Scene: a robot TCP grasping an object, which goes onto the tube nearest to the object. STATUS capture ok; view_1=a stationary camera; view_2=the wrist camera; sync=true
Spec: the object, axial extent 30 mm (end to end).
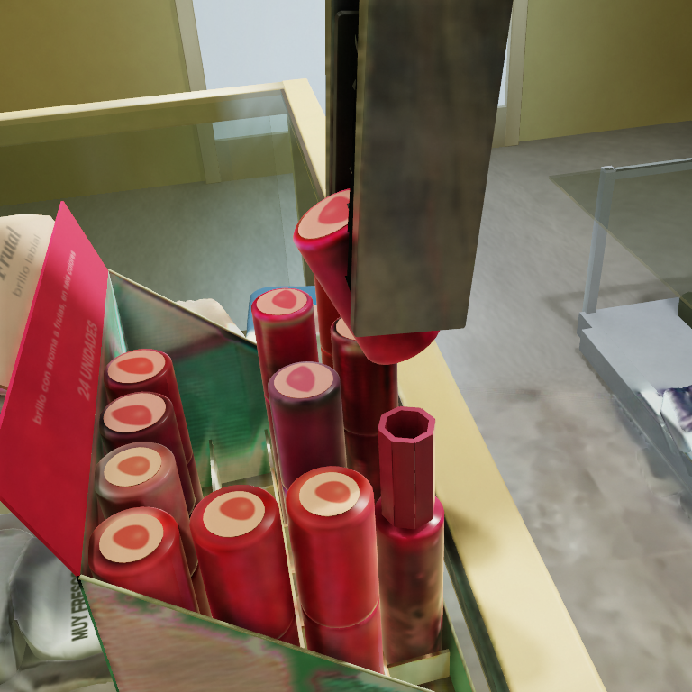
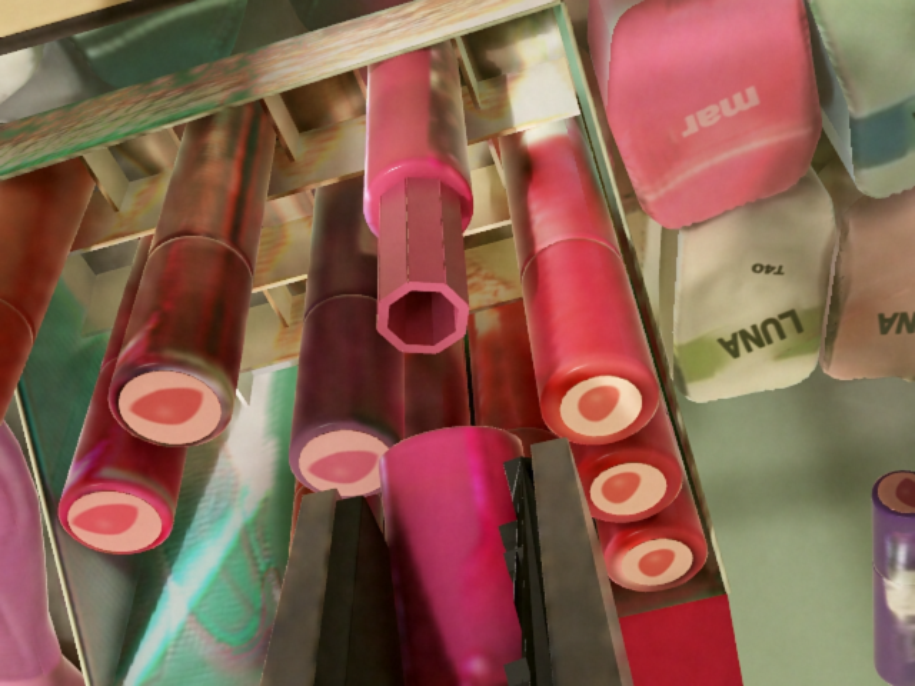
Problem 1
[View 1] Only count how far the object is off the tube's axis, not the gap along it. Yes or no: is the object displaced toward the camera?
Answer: Yes
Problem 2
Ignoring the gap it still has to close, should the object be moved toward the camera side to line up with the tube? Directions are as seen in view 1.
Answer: No
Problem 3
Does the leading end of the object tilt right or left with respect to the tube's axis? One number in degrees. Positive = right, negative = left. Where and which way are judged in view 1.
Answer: 23.3
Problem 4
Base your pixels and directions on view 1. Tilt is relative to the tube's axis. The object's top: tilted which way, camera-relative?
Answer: Toward the camera.
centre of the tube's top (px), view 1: (406, 423)
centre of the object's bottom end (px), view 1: (403, 335)
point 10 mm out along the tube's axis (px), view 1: (405, 387)
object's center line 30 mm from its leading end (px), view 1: (332, 214)
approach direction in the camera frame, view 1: [0.06, 0.83, 0.56]
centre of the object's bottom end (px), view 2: (449, 453)
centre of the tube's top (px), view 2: (422, 319)
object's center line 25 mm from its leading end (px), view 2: (482, 670)
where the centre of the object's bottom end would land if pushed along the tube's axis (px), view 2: (441, 319)
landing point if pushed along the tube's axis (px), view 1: (405, 431)
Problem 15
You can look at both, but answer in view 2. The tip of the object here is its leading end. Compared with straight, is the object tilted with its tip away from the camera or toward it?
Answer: It's tilted with its tip toward the camera.
